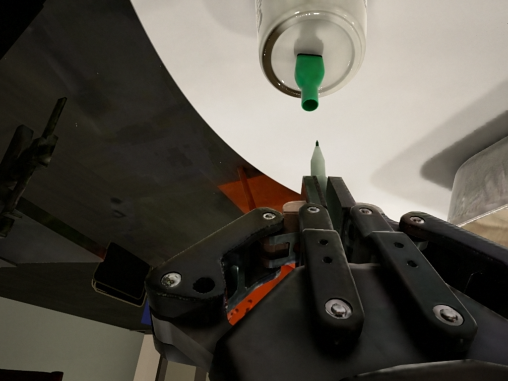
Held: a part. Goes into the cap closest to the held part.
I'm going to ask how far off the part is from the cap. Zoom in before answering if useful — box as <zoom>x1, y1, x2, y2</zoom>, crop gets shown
<zoom>270, 80, 400, 210</zoom>
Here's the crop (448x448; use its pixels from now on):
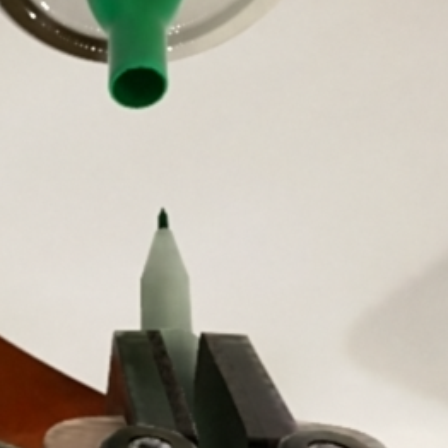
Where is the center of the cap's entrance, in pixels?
(138, 87)
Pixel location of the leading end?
(162, 205)
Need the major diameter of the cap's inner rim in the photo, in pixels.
52 px
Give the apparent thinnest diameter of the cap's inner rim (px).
40 px
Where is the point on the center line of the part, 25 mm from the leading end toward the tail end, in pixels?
(167, 341)
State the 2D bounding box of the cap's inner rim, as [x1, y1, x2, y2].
[112, 67, 164, 107]
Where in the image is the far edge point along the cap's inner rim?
(139, 107)
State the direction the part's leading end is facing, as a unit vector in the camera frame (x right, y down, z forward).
[0.03, -0.95, 0.32]
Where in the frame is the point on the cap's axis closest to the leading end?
(140, 185)
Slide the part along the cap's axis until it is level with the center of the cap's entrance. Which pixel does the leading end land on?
(158, 108)
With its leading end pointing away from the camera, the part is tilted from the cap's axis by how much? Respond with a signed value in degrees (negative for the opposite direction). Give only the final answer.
-14
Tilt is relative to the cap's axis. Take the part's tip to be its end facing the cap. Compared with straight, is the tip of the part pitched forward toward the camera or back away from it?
The tip is pitched forward toward the camera.
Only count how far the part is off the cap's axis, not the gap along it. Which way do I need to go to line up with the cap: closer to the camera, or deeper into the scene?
Closer to the camera.
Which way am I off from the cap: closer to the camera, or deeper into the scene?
Deeper into the scene.
